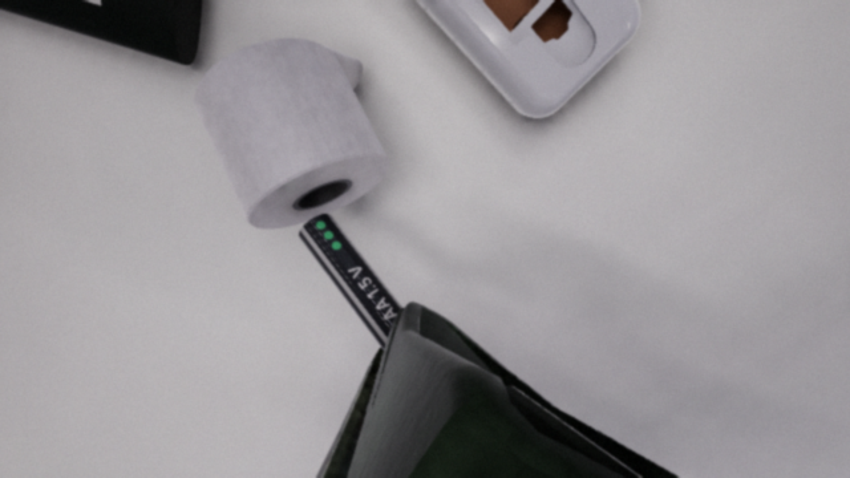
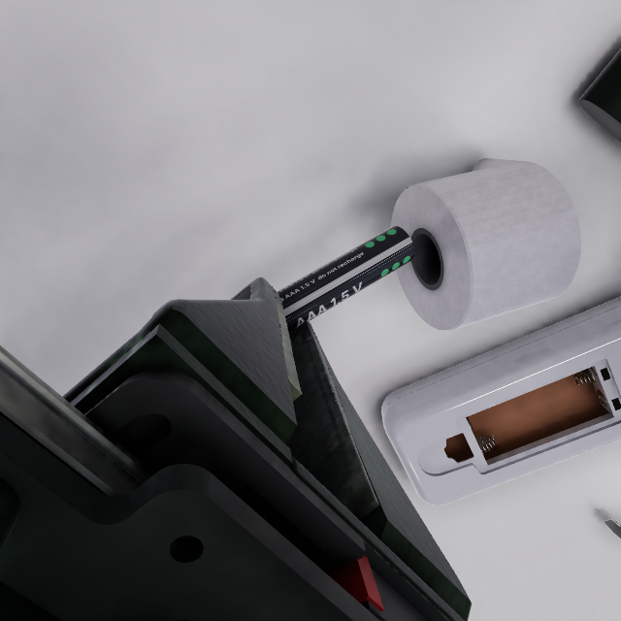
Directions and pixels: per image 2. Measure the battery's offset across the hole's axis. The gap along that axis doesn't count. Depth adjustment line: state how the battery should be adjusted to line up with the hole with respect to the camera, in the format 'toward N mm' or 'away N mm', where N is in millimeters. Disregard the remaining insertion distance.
away 1.5 mm
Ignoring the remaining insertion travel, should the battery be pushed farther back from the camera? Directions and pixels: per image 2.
Yes.
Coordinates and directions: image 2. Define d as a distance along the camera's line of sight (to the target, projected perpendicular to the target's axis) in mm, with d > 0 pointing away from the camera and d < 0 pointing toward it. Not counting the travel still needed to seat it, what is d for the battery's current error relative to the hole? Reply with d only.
-1.5
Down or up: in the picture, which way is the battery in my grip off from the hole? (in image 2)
up
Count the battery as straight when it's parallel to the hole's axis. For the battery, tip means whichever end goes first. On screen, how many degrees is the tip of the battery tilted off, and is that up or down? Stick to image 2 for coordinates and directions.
14.5°, up
